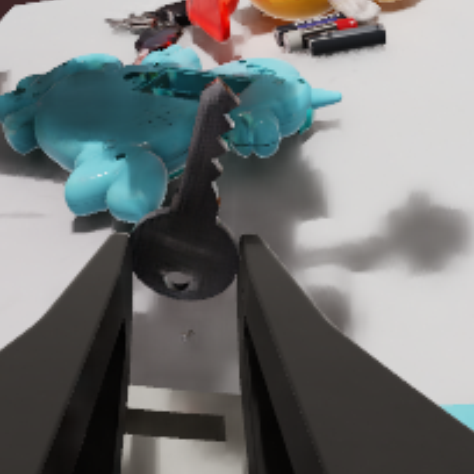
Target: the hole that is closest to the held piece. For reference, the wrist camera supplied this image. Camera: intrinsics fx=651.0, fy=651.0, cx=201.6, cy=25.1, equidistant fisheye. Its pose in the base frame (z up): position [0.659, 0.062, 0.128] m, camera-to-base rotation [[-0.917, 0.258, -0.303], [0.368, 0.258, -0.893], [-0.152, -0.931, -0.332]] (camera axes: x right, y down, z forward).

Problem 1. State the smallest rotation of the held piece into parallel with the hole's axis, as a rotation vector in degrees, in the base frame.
[-3, 2, -1]
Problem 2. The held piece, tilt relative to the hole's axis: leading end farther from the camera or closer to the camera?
Closer
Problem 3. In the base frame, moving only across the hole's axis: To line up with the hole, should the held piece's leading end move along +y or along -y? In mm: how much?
+y, 3 mm
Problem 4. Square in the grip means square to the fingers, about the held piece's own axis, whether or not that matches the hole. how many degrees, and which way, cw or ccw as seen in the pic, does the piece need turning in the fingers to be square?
9° ccw
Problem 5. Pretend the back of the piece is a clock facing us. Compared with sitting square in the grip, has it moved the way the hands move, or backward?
It has moved the way the hands move, 9°.
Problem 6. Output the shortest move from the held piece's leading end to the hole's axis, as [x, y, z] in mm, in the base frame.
[-3.9, 3.0, -1.6]
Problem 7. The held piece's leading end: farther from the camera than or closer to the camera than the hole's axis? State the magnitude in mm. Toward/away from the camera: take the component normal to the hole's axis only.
Farther, 1 mm
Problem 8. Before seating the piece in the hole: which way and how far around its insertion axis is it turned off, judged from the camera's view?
clockwise 11°
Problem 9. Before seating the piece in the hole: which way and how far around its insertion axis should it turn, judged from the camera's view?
counterclockwise 11°
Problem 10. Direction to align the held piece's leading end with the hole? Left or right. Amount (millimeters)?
Right, 5 mm
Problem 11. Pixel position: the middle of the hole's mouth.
[169, 424]
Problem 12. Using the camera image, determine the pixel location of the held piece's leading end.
[174, 295]
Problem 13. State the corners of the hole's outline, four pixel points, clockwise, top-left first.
[112, 405], [224, 415], [226, 441], [110, 432]
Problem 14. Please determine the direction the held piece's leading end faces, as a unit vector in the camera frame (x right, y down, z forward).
[-0.19, 0.94, 0.29]
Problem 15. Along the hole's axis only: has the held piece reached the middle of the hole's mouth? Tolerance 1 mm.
No
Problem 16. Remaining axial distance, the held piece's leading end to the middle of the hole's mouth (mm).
40 mm
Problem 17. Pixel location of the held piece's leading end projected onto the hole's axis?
[201, 304]
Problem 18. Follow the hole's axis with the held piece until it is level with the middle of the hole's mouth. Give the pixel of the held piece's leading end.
[146, 417]
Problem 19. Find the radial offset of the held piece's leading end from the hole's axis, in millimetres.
5 mm
